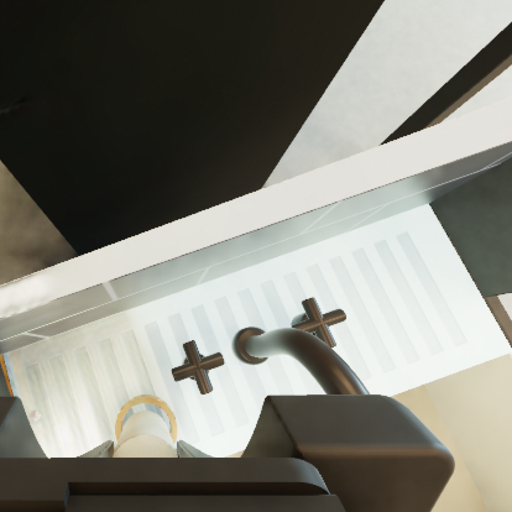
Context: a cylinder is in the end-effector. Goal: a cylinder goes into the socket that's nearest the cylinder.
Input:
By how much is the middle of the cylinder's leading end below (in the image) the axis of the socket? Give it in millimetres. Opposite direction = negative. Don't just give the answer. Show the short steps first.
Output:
Leading end at (145, 434), socket at (146, 429)
Gap along the axis ≈ 1.4 mm
Pushed straight in, it lands at (145, 434)
Its miss has a component of 4.8 px toward the bottom of the picture
Scale that way ≈ 1.65 px/mm
Offset = 4.8 / 1.65 = 2.9 mm
Final answer: 2.9
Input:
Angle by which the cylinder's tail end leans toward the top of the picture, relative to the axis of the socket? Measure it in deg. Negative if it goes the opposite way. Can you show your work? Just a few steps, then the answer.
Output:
Leading end at (145, 434)
50 mm back along its center line: (145, 452)
If it were straight, that would be at (143, 457)
The difference has a component of 4.9 px toward the top of the picture
At about 2.18 px/mm, that's 4.9 / 2.18 = 2.2 mm
Its tail end leans asin(2.2 / 50) = 3° that way, so its leading end points toward the bottom of the picture
Final answer: 3
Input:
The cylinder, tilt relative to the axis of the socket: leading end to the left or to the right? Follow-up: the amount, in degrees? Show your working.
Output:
Leading end at (145, 434)
50 mm back along its center line: (145, 452)
If it were straight, that would be at (143, 457)
The difference has a component of 1.6 px to the right
At about 2.03 px/mm, that's 1.6 / 2.03 = 0.8 mm
Its tail end leans asin(0.8 / 50) = 1° that way, so its leading end points to the left
Final answer: 1 deg left
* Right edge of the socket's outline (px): (171, 429)
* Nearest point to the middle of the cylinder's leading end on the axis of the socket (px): (146, 429)
